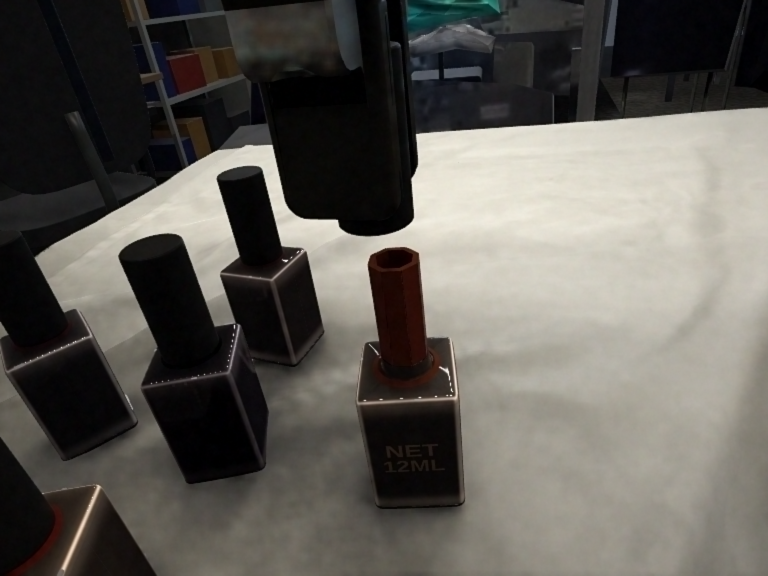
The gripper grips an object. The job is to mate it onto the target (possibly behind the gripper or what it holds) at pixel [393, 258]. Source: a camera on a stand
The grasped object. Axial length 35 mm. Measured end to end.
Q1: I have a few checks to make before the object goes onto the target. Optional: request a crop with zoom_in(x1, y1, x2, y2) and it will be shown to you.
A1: zoom_in(330, 190, 450, 310)
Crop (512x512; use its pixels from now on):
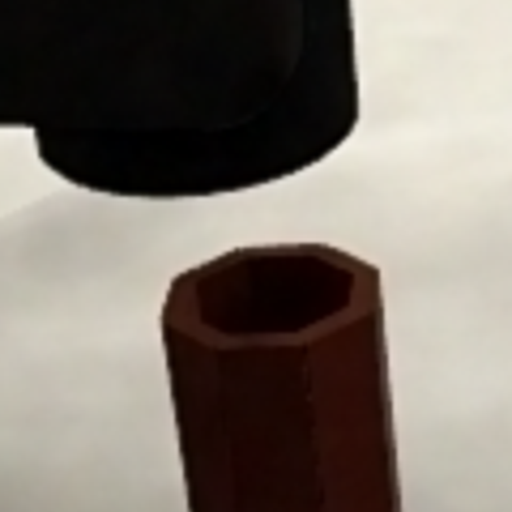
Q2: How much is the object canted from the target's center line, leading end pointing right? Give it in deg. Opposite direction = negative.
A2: -1
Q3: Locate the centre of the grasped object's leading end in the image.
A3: (198, 128)
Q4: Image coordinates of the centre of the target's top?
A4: (271, 293)
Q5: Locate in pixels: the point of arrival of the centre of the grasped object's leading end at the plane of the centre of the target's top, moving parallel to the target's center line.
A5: (224, 323)
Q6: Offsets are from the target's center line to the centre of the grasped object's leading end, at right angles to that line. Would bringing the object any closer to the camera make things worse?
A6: Yes
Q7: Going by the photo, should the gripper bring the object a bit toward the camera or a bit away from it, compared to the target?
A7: A bit away from the camera, 3 mm.
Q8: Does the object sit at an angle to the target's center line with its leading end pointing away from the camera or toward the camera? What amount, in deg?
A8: 0 degrees
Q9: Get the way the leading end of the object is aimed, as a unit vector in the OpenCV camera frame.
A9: [0.10, 0.85, 0.52]
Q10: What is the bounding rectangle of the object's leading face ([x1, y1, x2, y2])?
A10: [37, 64, 359, 200]
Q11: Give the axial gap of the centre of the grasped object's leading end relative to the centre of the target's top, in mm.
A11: 12 mm
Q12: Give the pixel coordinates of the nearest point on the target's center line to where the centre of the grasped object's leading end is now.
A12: (247, 100)
